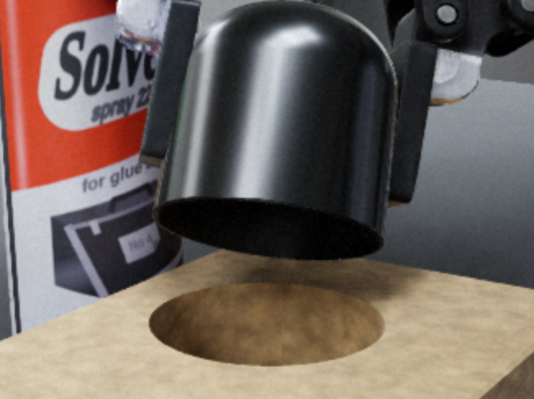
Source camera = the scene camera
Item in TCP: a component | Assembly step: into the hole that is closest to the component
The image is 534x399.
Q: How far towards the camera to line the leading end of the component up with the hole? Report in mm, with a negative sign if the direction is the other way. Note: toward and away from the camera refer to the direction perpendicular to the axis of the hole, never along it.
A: -0.5
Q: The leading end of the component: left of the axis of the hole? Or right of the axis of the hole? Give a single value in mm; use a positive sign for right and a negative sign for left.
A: 0.0
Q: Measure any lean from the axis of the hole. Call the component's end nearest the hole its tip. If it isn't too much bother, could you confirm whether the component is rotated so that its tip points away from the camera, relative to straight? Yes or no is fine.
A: No
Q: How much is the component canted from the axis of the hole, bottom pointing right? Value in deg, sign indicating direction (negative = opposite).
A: -7
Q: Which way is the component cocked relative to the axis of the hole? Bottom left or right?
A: left
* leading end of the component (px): (265, 232)
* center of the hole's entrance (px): (265, 320)
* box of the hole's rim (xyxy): [149, 283, 384, 366]
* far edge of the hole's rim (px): (265, 283)
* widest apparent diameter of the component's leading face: 232 px
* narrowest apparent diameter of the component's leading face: 55 px
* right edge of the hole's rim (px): (384, 321)
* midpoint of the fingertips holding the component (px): (268, 195)
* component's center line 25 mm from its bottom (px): (280, 129)
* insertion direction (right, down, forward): [0.03, 0.95, 0.30]
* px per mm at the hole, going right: 4.3
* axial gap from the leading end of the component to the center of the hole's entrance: 21.7 mm
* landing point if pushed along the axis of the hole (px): (265, 320)
